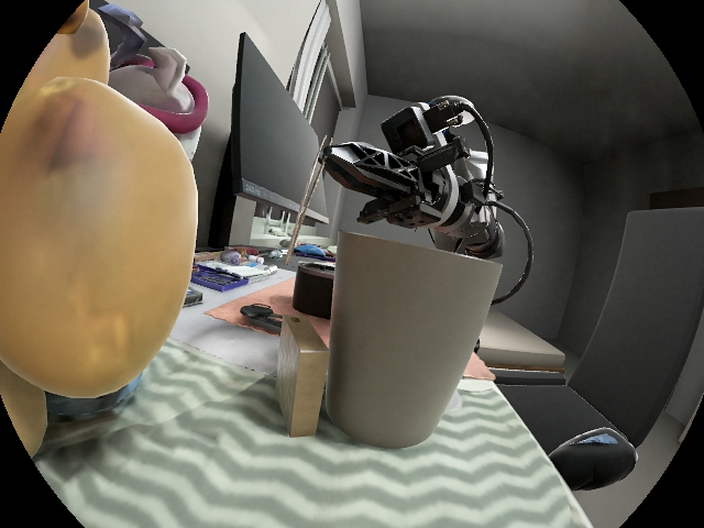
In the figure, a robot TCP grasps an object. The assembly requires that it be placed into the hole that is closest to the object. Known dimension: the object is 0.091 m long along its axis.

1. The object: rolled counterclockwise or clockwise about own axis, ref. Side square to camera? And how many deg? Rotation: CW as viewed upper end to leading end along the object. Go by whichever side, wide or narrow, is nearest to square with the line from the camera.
Hard to tell from this view: somewhere between 1° counterclockwise and 47° counterclockwise. I'd look again from closer, or from another side.
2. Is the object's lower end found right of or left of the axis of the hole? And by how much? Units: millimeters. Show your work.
Leading end at (286,265), hole at (295,319)
Gap along the axis ≈ 28.6 mm
Pushed straight in, it lands at (279,313)
Its miss has a component of 16.6 px left
Scale that way ≈ 1.76 px/mm
Offset = 16.6 / 1.76 = 9.4 mm
Answer: Left, 9.4 mm
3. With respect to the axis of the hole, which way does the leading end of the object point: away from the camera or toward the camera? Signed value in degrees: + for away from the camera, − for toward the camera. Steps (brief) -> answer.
If it were straight, the object would be seen about 81° from end-on
It's seen about 100° from end-on
Its upper end leans 100 - 81 = 19° away from the camera, so its leading end points toward the camera
Answer: -19
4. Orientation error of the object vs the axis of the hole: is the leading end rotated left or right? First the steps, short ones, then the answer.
Leading end at (286,265)
50 mm back along its center line: (310,186)
If it were straight, that would be at (302,175)
The difference has a component of 9.8 px right
At about 1.73 px/mm, that's 9.8 / 1.73 = 5.7 mm
Its upper end leans asin(5.7 / 50) = 7° that way, so its leading end points left
Answer: Left
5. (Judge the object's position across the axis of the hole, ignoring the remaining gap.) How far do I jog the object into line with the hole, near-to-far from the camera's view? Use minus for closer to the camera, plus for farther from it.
-5.3 mm
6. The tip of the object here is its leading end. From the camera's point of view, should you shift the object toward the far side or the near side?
The near side
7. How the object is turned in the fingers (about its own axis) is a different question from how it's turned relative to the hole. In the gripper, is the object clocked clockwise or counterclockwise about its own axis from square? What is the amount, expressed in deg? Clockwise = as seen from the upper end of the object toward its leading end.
Unclear from this view: probably between 45° clockwise and 1° counterclockwise. A closer look or another angle would help.
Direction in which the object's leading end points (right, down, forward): [-0.22, 0.95, -0.23]
